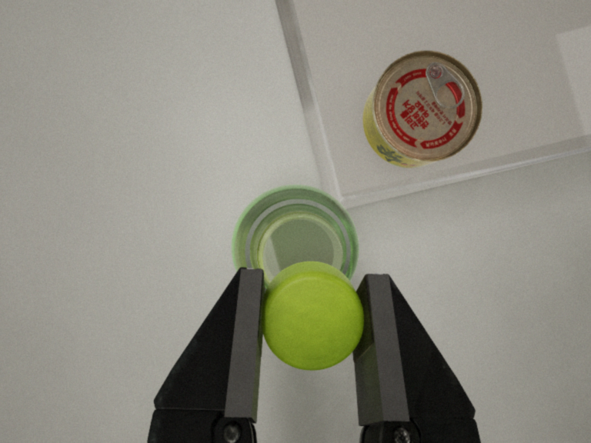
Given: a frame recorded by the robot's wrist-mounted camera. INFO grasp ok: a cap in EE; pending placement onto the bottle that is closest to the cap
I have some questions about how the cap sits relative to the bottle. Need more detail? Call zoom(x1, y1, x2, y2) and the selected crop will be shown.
zoom(200, 183, 460, 443)
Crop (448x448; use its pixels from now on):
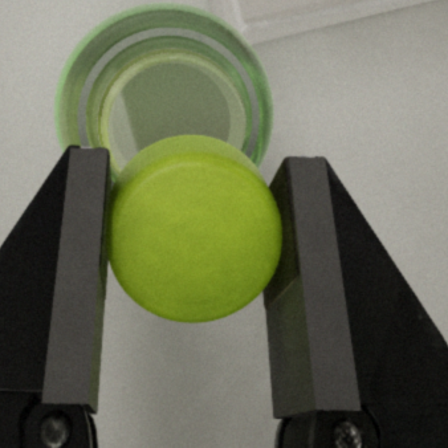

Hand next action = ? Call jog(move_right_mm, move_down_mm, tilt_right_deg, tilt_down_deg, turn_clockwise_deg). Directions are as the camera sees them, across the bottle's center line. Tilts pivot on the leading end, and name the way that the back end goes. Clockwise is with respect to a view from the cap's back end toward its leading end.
jog(-2.2, -15.3, 0, -8, 0)

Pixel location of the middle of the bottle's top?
(176, 129)

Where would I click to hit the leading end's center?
(189, 214)

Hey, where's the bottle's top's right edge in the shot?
(245, 129)

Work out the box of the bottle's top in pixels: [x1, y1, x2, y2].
[107, 60, 245, 198]

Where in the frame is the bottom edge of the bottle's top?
(176, 199)

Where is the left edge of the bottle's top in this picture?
(107, 130)

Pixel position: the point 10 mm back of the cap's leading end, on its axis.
(194, 237)

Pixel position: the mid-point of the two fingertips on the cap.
(191, 184)

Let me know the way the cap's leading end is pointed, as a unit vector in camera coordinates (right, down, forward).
[-0.03, -0.12, 0.99]

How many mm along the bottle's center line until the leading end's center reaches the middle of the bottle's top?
Unclear from nearly end-on: about 0 to 5 mm. A side view would settle it.

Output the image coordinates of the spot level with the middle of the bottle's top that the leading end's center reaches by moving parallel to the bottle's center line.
(188, 211)
